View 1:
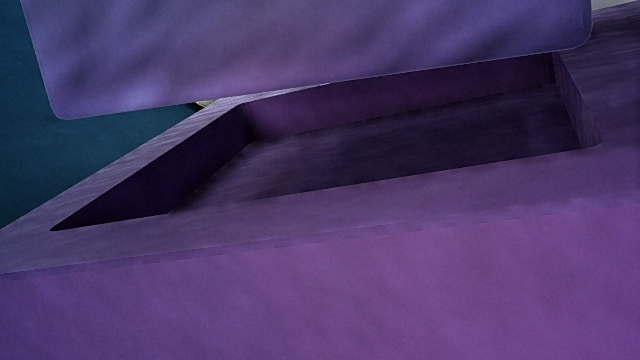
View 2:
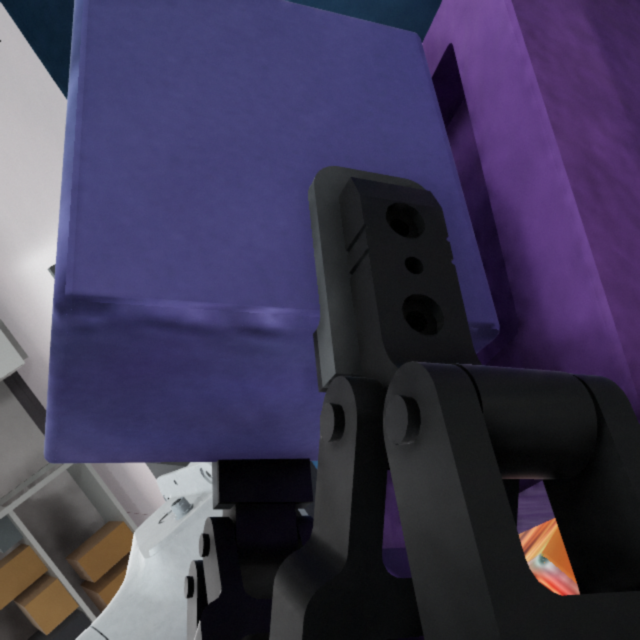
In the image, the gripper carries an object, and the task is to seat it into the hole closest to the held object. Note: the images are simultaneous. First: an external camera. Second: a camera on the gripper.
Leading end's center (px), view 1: (348, 60)
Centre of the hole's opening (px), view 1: (342, 115)
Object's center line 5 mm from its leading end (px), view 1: (344, 32)
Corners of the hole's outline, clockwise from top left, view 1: (43, 233), (239, 103), (548, 34), (607, 144)
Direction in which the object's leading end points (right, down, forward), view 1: [0.17, 0.95, 0.26]
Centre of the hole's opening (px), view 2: (410, 267)
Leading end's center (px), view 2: (383, 263)
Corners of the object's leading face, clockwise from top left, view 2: (425, 33), (509, 335), (347, 461), (313, 224)
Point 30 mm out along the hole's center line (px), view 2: (289, 253)
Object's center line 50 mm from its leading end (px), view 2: (164, 240)
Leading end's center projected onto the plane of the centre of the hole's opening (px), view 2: (417, 267)
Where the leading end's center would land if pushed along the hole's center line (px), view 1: (360, 107)

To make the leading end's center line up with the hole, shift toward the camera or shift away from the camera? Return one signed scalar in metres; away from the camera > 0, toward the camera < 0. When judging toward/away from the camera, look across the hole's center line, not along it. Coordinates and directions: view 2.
0.004

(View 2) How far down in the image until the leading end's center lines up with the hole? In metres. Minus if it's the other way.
0.000

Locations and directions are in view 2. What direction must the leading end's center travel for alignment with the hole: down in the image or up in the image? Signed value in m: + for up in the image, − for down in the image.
0.000

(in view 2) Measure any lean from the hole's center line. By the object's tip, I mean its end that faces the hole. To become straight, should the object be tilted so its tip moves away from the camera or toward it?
It should be tilted so its tip moves toward the camera.

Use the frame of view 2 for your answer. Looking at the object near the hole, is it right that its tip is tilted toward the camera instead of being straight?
No

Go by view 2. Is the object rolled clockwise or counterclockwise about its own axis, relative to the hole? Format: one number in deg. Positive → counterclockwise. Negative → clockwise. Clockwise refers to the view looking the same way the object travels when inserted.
-1.2
